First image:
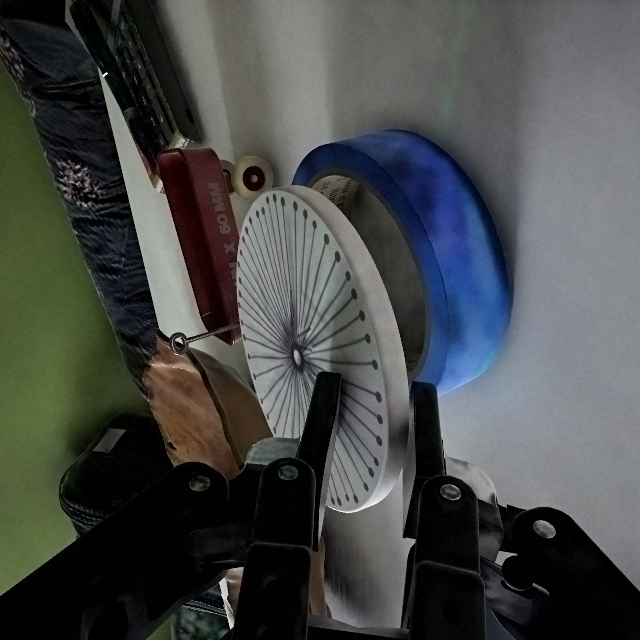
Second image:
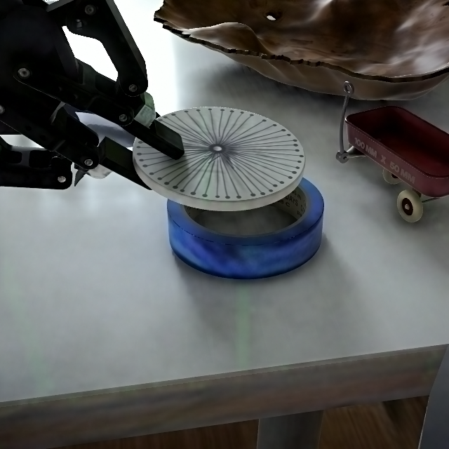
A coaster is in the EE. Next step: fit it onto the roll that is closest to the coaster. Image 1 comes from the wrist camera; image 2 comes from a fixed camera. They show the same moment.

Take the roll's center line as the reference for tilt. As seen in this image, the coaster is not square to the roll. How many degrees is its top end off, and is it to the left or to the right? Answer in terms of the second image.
5 degrees, to the right
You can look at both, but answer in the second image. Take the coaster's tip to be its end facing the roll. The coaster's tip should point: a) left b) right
b
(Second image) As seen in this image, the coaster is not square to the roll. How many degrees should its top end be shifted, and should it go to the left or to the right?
5 degrees, to the left
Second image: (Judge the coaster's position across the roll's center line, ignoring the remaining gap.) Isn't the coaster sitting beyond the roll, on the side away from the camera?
Yes
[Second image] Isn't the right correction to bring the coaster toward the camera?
Yes
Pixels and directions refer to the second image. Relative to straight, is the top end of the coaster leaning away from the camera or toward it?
It leans 5 degrees toward the camera.
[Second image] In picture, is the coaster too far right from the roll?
No
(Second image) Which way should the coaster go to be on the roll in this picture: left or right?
right
